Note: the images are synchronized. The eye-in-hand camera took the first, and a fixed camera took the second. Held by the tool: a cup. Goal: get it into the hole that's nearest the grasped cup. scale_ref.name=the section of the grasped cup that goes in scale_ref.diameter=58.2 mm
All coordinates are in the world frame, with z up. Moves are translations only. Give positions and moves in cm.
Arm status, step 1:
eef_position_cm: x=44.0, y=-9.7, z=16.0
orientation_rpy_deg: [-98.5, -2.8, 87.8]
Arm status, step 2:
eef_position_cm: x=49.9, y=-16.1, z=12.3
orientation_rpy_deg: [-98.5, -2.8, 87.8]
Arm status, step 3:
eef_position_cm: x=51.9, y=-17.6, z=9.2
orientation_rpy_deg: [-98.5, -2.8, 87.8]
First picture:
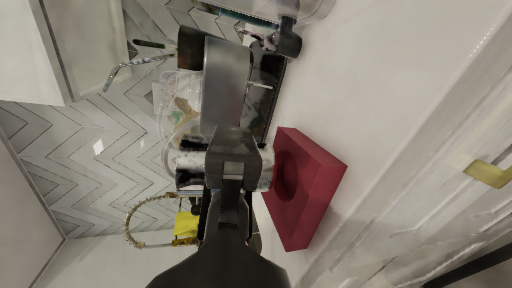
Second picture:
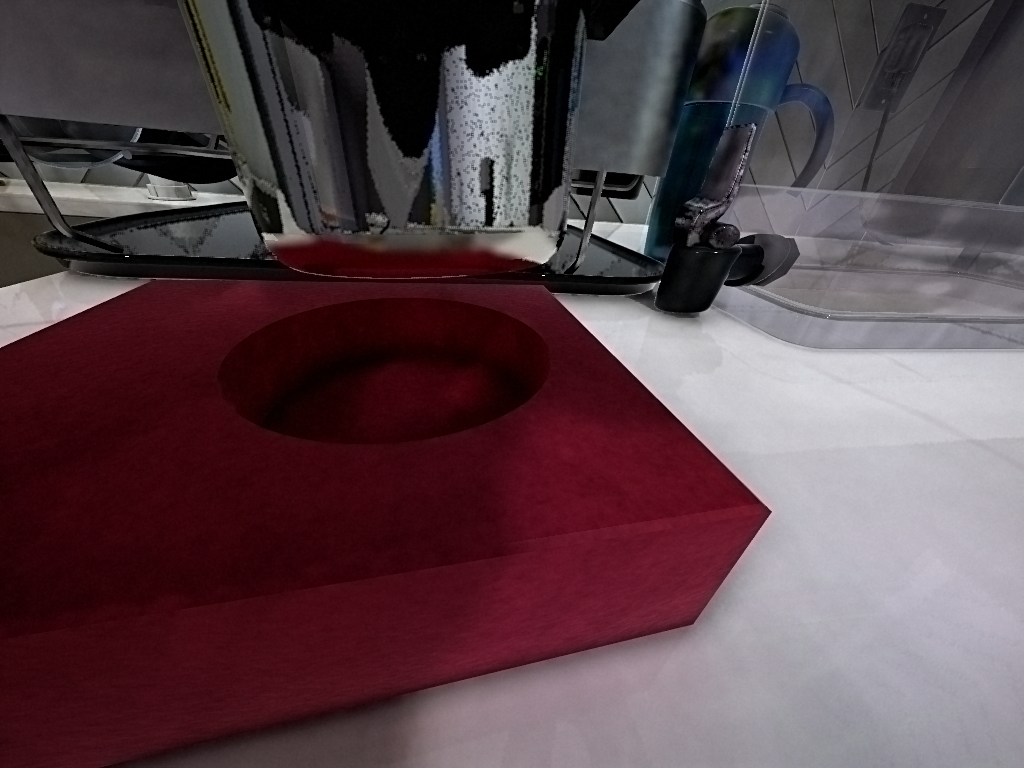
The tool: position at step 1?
x=44.0, y=-9.7, z=16.0
